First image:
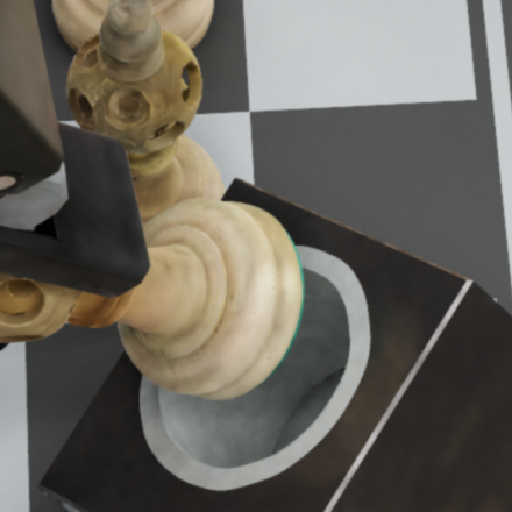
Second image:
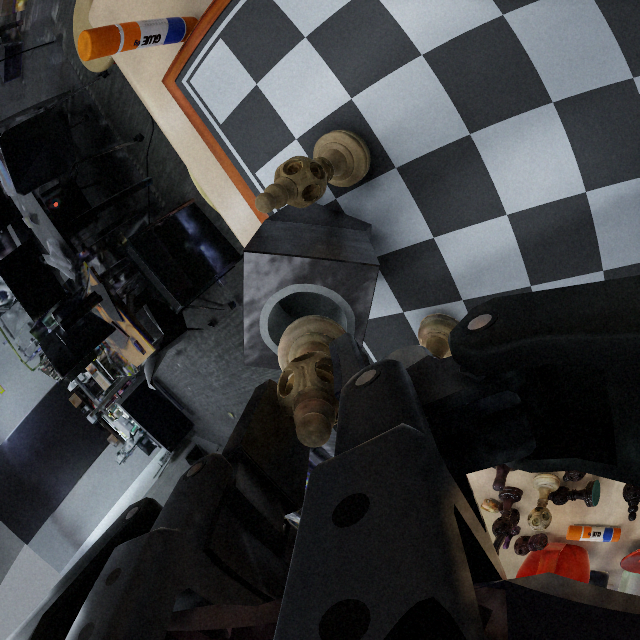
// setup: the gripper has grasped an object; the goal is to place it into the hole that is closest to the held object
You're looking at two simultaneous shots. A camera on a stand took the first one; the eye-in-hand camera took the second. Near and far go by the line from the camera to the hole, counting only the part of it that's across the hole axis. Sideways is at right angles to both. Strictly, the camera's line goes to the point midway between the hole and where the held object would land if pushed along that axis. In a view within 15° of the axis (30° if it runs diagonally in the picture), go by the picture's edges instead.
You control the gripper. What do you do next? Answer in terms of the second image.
Swing the object's rear end 20 degrees further from the camera, pivoting on its leading end. Move the object 4 mm to the left and 6 mm nearer to the camera. Then slide it straight in.
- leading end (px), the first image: (233, 302)
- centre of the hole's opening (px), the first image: (253, 364)
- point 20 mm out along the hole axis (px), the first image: (179, 303)
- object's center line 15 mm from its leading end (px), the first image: (163, 288)
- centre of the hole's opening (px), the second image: (307, 327)
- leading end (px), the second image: (314, 349)
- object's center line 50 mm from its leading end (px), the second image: (313, 403)
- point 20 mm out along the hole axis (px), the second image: (304, 357)
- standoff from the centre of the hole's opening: 6 mm
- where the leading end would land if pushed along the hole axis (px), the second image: (315, 340)
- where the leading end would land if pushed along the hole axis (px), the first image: (257, 321)
